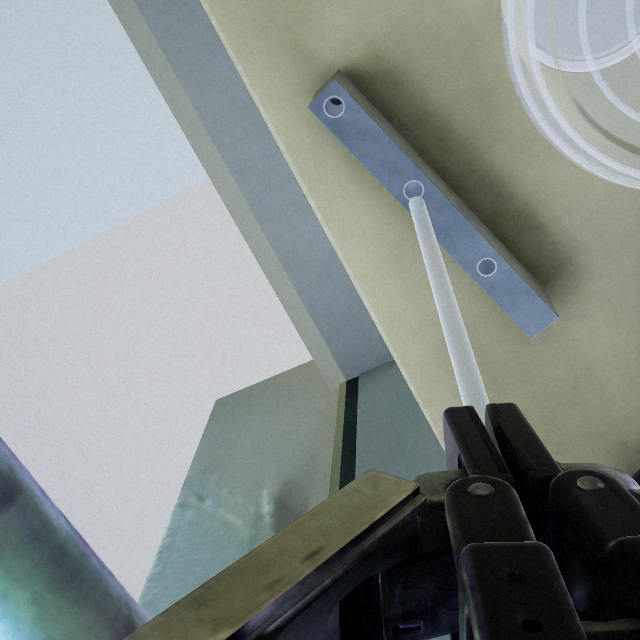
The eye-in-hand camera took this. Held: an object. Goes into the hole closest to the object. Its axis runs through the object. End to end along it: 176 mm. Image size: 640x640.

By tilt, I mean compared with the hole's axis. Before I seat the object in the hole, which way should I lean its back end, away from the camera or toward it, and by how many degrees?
Toward the camera, by 6 degrees.
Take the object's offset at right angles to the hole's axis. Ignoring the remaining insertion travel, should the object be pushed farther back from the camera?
No.
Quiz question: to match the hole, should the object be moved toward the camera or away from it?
Toward it
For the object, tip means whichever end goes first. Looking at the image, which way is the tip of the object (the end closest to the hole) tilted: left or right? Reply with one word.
left
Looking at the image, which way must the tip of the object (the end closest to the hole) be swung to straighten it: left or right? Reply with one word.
right
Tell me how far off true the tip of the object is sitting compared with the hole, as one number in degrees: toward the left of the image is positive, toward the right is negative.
3°
